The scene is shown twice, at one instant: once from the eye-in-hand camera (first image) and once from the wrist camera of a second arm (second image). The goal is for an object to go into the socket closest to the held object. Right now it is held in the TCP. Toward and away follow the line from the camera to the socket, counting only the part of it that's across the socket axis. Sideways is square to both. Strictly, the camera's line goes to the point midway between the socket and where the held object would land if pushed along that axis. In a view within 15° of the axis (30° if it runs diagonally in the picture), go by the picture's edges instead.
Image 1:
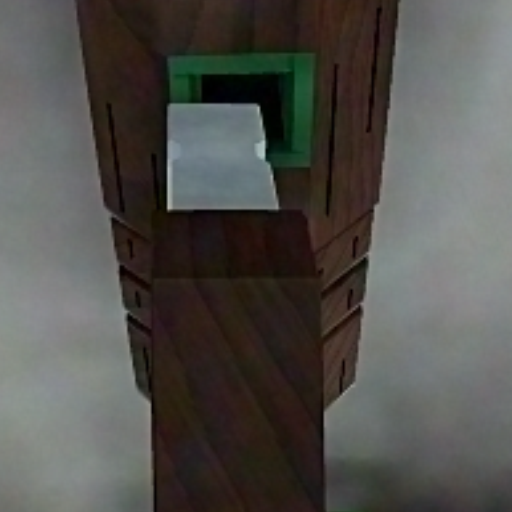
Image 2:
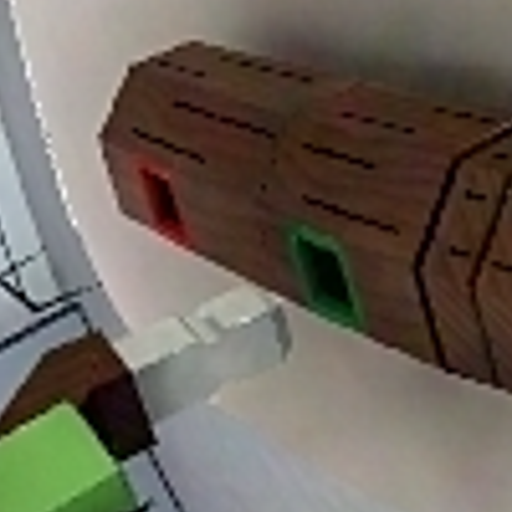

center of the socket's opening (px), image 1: (242, 113)
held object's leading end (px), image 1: (211, 131)
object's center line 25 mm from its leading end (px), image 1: (220, 231)
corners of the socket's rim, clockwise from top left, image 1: (192, 75), (290, 72), (288, 149), (196, 152)
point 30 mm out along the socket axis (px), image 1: (250, 250)
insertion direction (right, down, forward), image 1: [-0.04, -0.77, 0.63]
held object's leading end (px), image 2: (278, 316)
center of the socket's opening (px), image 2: (324, 278)
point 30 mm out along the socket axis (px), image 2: (203, 350)
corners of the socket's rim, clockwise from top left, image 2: (294, 237), (336, 254), (355, 319), (313, 300)
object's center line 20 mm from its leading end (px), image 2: (190, 356)
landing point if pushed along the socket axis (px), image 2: (317, 293)
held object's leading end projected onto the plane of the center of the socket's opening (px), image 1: (210, 90)
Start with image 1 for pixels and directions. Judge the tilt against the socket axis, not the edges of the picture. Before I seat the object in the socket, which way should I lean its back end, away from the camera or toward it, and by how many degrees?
Away from the camera, by 8 degrees.
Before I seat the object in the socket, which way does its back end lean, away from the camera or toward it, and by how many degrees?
Toward the camera, by 8 degrees.
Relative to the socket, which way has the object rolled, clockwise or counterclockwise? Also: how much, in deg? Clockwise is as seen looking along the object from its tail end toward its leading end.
4 deg clockwise
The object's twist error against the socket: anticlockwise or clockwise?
The twist error is clockwise.
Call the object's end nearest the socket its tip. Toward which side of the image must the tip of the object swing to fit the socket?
Right
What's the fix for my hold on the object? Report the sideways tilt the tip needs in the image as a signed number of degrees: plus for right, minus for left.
2°
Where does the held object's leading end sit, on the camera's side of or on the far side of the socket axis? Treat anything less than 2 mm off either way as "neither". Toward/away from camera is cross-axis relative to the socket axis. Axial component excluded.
camera's side
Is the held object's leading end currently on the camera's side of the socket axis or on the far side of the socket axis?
camera's side
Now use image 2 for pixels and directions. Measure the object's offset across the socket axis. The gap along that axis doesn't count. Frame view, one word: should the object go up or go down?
up
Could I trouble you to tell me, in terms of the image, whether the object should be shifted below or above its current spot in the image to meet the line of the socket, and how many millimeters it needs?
Above, 2 mm
